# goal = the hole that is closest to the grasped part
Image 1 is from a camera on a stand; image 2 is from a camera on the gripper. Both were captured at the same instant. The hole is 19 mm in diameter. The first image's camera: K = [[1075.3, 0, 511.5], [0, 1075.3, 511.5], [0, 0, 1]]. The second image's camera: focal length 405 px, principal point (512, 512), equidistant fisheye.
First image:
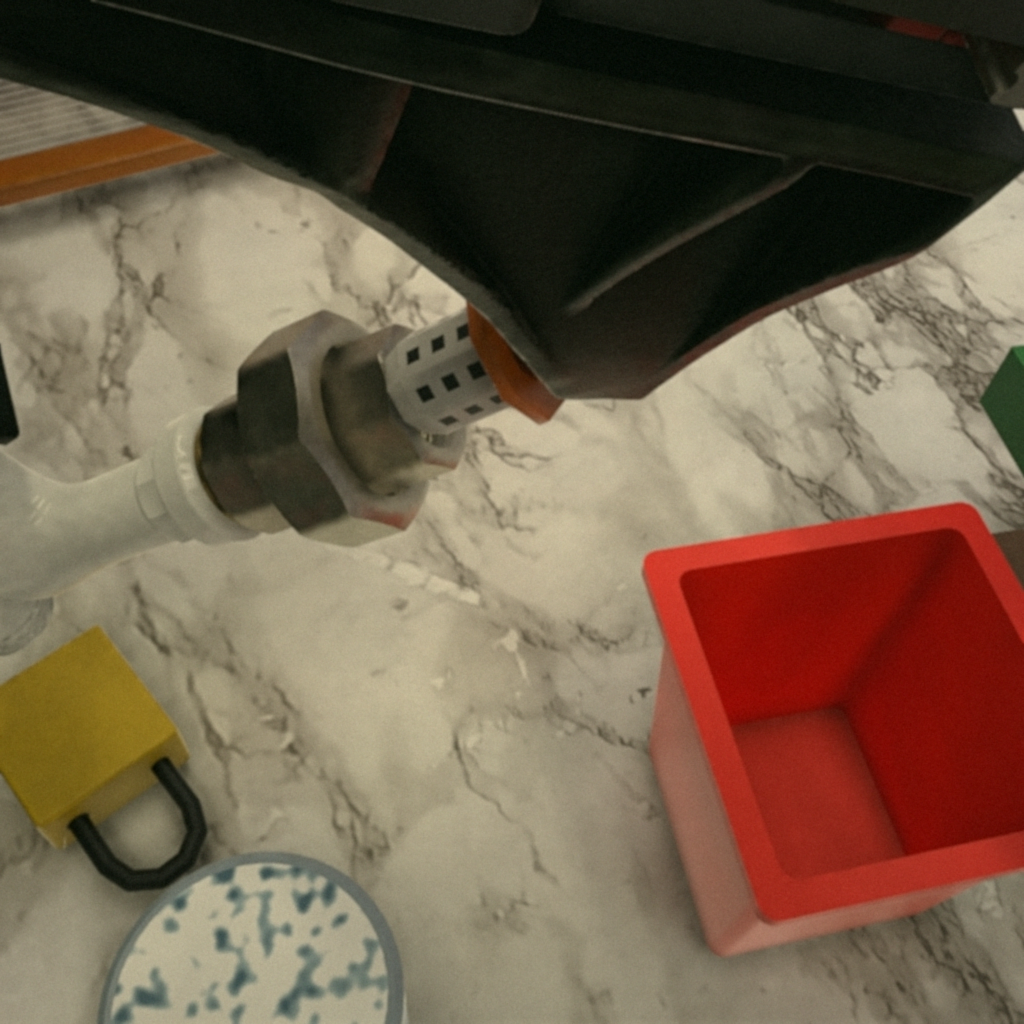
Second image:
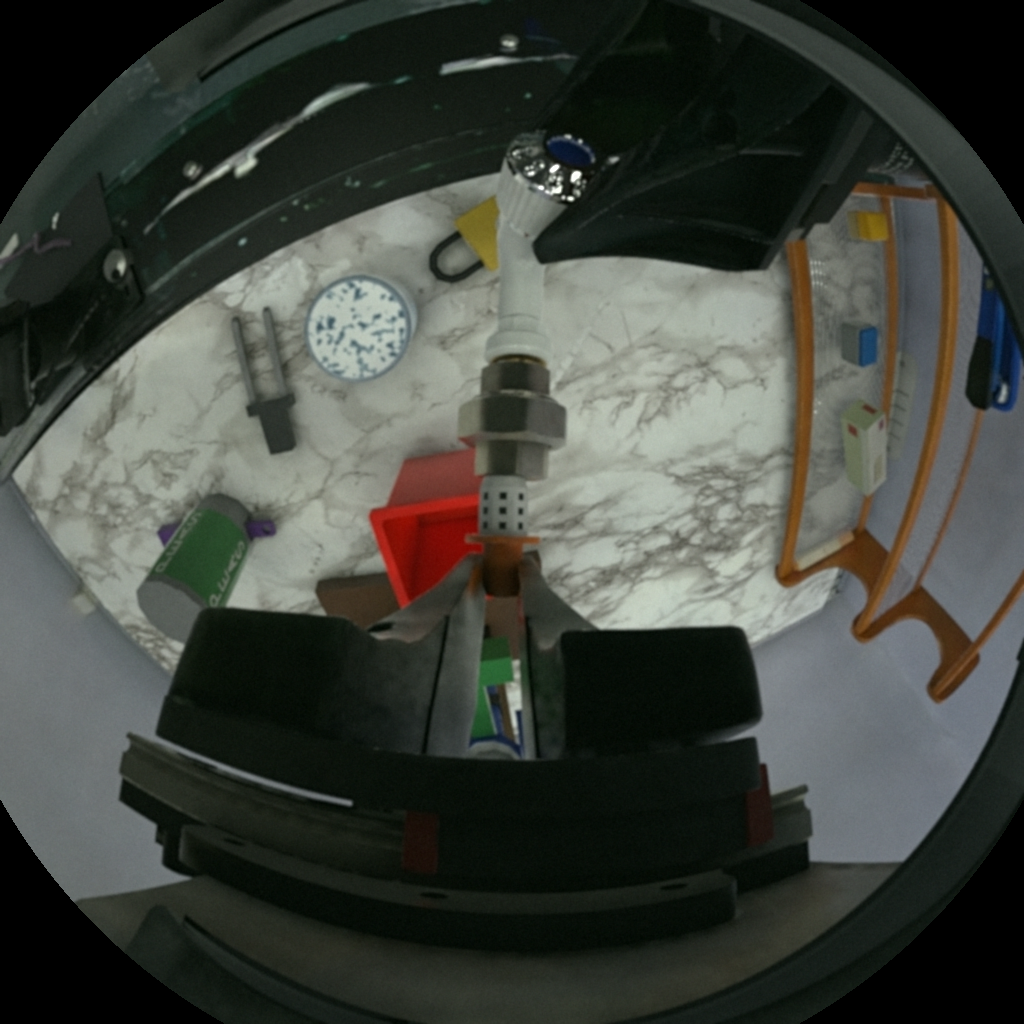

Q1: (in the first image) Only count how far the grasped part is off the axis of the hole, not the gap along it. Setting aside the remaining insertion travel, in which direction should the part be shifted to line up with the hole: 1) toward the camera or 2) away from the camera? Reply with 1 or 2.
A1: 2

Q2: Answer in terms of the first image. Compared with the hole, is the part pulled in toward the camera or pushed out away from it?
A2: Pulled in

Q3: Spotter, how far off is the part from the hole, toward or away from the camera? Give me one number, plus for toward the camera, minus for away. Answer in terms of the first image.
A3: +6.9 mm

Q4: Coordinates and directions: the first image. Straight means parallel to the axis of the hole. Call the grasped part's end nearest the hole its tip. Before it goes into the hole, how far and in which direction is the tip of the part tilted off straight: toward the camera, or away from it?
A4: 1.9° away from the camera

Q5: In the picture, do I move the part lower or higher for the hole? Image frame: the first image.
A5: Move it lower in the picture.

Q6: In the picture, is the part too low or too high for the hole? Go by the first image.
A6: It's too high in the picture.

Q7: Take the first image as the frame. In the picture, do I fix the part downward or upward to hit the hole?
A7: Fix it downward in the picture.

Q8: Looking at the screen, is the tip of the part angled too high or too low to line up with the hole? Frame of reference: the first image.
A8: Too low

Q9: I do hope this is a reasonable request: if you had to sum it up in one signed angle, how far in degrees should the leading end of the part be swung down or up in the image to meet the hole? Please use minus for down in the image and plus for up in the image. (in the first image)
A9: +2.7°
